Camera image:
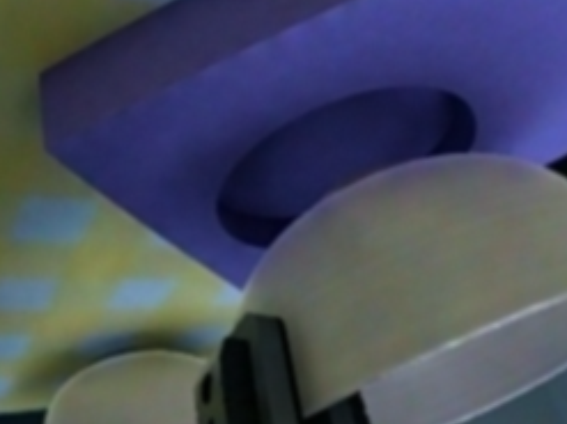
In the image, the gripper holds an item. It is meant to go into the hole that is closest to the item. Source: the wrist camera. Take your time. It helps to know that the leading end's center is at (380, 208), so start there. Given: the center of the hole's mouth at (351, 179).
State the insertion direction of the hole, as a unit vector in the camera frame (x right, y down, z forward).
[-0.38, -0.76, 0.53]

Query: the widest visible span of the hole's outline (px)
277

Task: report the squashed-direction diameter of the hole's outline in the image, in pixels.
133

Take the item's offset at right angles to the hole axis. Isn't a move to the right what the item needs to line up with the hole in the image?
No

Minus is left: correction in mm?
-4.3 mm

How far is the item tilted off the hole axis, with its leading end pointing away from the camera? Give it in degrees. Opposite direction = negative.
2

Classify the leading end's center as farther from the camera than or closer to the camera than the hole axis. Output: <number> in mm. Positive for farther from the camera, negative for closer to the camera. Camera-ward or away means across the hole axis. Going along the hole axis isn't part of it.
-4.2

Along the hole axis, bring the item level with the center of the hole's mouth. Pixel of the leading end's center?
(361, 167)

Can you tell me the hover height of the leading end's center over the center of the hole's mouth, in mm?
14.8

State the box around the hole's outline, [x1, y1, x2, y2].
[216, 86, 475, 249]

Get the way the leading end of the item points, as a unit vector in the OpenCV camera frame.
[-0.37, -0.74, 0.56]

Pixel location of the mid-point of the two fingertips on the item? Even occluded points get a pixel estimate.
(272, 366)
